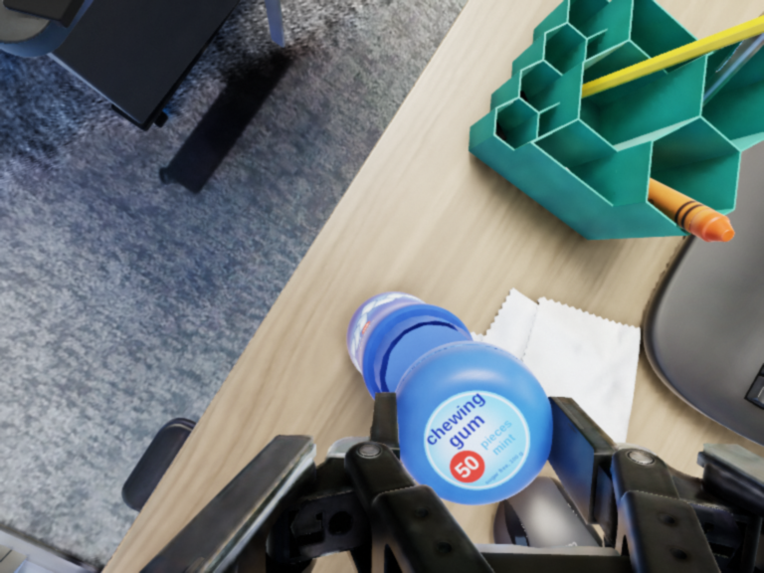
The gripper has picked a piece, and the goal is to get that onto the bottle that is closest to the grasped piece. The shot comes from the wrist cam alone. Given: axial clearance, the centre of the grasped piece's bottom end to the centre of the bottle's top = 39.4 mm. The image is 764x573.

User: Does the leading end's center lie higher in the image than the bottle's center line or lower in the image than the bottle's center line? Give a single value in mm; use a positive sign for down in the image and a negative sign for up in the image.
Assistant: 4.7
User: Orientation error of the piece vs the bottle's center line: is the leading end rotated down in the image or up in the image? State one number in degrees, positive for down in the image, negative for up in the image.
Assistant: -4.8
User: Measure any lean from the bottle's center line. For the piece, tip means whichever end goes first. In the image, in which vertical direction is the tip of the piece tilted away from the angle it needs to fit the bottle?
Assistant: Up
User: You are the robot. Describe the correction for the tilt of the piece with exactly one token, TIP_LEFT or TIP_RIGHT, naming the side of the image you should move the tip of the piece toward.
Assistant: TIP_LEFT
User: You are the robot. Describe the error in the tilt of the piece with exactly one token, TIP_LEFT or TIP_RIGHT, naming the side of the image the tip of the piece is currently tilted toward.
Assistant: TIP_RIGHT
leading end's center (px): x=467, y=413
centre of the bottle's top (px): x=433, y=372
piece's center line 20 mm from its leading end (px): x=475, y=440
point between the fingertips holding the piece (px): x=469, y=416
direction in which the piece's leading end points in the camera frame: [0.04, -0.16, 0.99]
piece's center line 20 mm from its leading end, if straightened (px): x=489, y=435
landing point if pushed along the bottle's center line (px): x=435, y=383
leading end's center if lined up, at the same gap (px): x=463, y=401
